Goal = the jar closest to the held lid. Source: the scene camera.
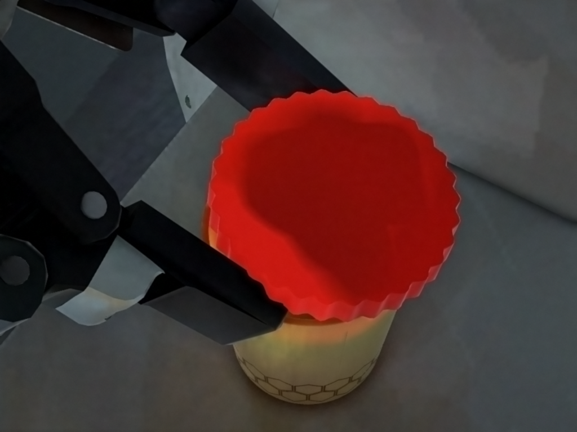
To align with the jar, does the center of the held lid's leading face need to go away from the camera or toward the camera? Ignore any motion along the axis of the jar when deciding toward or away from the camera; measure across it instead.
toward

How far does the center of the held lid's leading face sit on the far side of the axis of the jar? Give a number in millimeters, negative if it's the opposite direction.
2
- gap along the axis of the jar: 4 mm
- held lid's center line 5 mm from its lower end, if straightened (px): [331, 196]
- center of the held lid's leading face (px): [331, 210]
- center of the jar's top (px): [311, 226]

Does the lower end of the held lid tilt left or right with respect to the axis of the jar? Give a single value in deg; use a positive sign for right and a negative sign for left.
-6
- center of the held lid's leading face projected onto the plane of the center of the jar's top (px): [330, 219]
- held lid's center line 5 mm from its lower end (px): [334, 197]
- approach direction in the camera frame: [0.00, 0.53, 0.85]

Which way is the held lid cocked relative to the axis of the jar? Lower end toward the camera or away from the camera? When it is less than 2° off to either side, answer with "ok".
ok

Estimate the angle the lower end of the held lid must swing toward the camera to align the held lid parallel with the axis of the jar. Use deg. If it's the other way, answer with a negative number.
1
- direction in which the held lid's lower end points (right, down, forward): [-0.11, 0.50, 0.86]
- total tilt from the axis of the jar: 7°
